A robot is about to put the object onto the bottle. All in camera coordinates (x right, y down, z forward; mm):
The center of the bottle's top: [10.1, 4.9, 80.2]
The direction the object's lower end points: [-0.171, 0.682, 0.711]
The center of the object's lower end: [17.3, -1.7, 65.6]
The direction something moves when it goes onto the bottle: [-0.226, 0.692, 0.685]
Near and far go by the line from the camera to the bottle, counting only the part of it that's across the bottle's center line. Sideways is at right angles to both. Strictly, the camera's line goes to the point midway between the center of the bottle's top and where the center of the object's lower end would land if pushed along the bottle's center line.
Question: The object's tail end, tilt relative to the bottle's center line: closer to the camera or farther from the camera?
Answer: closer

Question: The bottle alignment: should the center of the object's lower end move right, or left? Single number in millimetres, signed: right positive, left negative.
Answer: -5.8

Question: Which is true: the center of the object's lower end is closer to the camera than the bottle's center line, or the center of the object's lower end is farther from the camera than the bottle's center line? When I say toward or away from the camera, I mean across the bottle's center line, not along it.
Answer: closer

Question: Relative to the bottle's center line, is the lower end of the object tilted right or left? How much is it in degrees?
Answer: 2° right
